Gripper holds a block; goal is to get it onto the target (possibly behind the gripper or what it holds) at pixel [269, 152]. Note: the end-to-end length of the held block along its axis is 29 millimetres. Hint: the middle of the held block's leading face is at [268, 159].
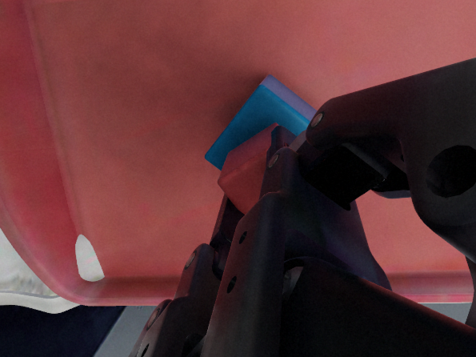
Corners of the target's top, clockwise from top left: [260, 83], [340, 146], [278, 215], [202, 158]
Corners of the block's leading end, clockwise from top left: [227, 152], [276, 120], [308, 167], [260, 197]
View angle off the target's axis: 23°
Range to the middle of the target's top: 14.2 cm
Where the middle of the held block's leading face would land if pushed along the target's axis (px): [268, 157]
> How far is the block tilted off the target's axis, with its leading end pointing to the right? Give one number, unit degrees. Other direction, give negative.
-5
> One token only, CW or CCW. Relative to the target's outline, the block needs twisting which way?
CCW
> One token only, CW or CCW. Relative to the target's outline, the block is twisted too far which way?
CW
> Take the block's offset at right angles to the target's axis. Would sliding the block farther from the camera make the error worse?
Yes
